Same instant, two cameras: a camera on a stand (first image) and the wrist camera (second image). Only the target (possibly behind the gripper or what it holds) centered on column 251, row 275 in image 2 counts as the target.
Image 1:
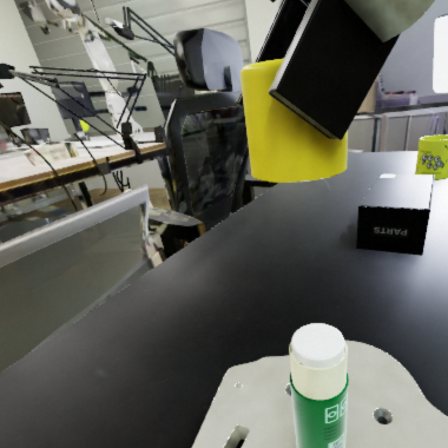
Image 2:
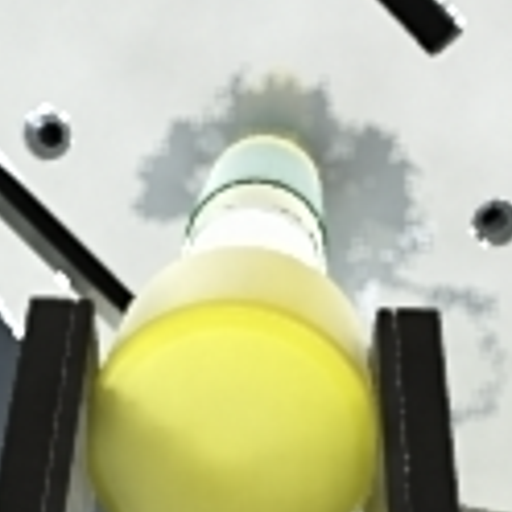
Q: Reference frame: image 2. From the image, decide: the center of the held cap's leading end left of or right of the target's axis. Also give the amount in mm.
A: right, 0.9 mm

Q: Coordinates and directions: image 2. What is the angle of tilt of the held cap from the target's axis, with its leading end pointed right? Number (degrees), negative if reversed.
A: 0

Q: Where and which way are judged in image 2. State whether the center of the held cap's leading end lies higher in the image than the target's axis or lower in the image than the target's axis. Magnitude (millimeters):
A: higher, 4.9 mm

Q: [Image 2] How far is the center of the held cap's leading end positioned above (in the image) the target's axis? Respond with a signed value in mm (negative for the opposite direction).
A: 4.9
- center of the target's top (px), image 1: (317, 339)
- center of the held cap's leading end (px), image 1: (298, 170)
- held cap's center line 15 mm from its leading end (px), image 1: (296, 119)
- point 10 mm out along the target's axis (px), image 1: (317, 322)
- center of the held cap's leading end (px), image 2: (241, 365)
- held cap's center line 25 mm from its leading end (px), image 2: (232, 434)
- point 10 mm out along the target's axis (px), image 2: (250, 287)
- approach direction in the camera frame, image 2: [0.03, -0.23, 0.97]
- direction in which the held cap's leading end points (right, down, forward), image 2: [0.03, -0.24, 0.97]
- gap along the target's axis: 76.1 mm
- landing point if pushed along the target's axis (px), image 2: (256, 249)
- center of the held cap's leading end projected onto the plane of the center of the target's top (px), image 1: (307, 341)
